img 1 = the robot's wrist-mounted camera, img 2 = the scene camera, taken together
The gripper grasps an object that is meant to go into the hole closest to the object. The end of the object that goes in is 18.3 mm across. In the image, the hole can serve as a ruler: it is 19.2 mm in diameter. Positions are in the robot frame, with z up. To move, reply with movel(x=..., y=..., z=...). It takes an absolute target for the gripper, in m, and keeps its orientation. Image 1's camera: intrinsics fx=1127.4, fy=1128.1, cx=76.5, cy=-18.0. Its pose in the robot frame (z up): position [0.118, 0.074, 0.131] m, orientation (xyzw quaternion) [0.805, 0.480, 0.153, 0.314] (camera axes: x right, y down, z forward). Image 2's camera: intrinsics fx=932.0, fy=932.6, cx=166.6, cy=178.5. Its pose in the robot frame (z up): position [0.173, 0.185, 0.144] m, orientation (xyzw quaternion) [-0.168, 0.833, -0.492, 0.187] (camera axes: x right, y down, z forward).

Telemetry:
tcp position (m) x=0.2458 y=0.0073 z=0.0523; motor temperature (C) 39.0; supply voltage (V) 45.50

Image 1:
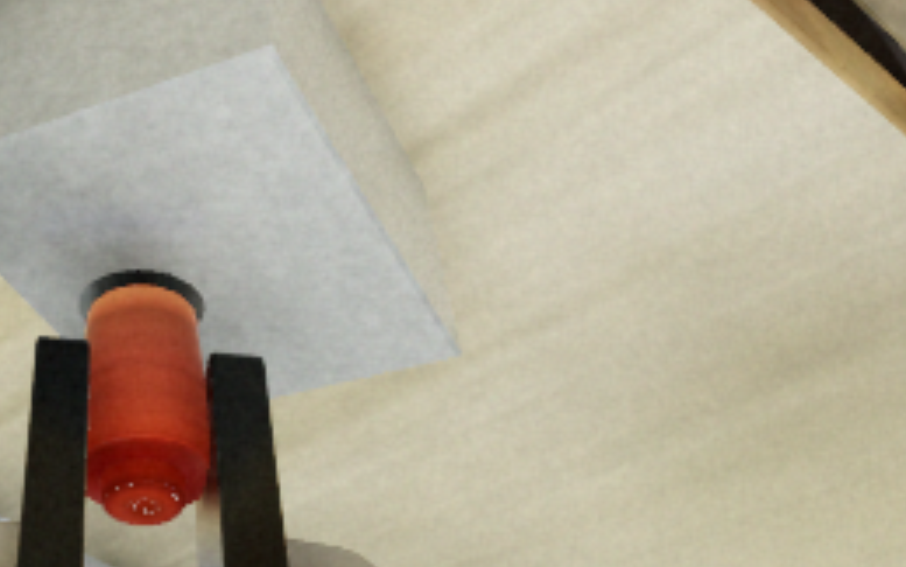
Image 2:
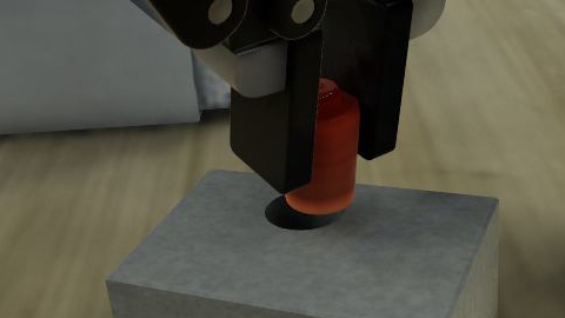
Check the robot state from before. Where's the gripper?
x=0.2458 y=0.0073 z=0.0523

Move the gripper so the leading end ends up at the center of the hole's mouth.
movel(x=0.2510, y=0.0045, z=0.0467)
